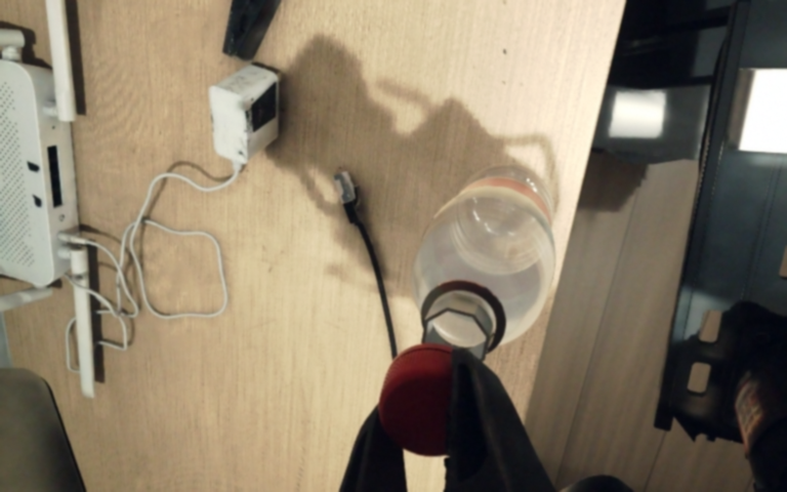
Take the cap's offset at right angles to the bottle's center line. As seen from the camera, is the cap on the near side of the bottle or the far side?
far
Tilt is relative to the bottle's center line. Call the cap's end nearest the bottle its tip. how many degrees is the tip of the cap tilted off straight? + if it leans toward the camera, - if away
-3.1°
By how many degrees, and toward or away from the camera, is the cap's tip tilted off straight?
3.1 degrees, away from the camera.
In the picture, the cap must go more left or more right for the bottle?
More right
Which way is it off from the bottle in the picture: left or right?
Left
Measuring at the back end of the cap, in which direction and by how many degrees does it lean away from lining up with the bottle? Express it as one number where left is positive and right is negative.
-5.8°
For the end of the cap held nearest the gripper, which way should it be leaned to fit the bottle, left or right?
left
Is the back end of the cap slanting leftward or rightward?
It slants rightward.
